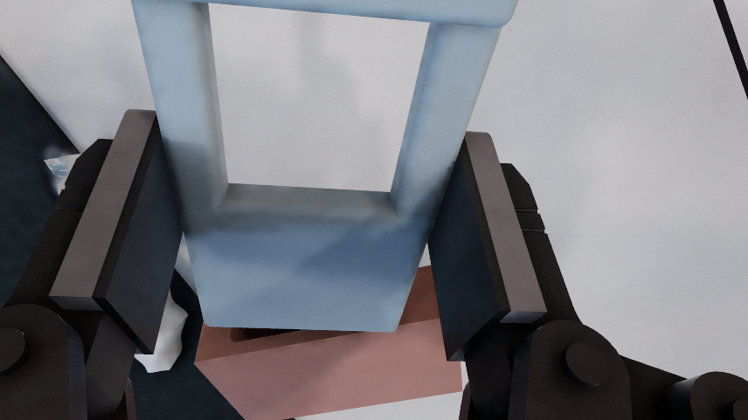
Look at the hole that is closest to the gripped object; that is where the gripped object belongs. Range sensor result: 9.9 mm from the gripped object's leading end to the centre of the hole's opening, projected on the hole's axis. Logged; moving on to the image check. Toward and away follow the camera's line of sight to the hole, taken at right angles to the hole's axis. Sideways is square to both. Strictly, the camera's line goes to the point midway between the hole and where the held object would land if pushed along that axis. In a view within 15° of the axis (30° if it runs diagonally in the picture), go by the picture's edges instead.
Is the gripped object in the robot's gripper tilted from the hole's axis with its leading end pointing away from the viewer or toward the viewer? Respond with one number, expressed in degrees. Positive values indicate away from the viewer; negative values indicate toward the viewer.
+9

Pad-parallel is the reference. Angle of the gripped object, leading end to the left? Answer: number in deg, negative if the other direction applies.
0

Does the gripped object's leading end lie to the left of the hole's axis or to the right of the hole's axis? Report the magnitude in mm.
Left, 4 mm

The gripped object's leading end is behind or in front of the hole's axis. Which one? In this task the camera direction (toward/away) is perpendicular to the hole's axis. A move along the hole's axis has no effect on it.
In front

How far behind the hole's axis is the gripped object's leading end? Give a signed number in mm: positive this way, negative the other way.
-8

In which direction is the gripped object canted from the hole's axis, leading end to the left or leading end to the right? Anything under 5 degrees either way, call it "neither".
Left

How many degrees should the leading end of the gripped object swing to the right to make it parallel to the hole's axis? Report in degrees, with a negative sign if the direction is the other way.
+17

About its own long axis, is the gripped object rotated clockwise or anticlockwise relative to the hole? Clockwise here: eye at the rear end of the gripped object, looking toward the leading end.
Clockwise

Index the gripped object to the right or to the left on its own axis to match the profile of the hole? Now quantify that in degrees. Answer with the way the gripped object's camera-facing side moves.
Right, 2 degrees
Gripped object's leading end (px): (302, 319)
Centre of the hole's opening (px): (314, 312)
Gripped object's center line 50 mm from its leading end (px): (312, 161)
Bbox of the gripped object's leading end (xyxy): [203, 303, 397, 335]
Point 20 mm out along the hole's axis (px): (294, 268)
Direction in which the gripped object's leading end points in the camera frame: [-0.09, 0.71, 0.70]
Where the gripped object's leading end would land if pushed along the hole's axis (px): (312, 339)
